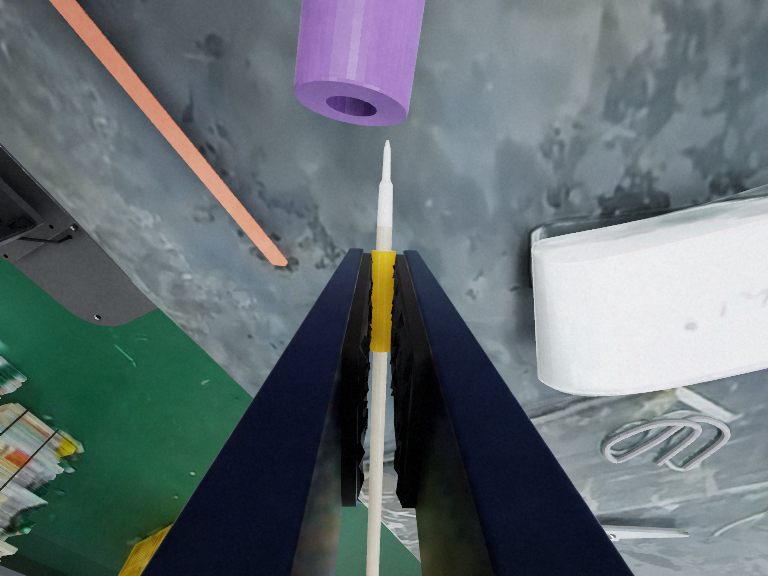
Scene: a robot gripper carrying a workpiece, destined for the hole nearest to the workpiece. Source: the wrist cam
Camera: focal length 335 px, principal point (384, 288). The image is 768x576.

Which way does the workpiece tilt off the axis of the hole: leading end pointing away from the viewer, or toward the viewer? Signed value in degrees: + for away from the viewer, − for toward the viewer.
-1
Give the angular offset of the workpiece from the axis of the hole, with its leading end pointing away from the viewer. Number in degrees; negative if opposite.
-1
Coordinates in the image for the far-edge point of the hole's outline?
(351, 115)
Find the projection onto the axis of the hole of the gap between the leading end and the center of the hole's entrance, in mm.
6.0
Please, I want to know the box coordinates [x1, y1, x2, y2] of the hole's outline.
[325, 96, 377, 116]
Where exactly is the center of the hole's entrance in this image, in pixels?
(351, 106)
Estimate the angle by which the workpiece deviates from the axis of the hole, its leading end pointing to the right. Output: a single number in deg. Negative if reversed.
-7
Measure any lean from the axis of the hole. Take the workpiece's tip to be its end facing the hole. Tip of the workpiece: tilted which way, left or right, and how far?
7° to the left
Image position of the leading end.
(387, 140)
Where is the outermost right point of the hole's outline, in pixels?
(377, 111)
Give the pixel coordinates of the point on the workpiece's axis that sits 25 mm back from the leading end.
(383, 246)
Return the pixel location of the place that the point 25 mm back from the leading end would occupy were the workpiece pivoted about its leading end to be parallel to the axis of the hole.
(372, 245)
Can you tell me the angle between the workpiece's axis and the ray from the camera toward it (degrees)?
77
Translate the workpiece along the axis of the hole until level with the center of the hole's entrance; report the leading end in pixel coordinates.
(391, 113)
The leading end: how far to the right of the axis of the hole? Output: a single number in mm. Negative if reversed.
9.3
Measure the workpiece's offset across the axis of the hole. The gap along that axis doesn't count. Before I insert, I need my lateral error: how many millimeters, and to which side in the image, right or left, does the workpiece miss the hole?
9.3 mm, right
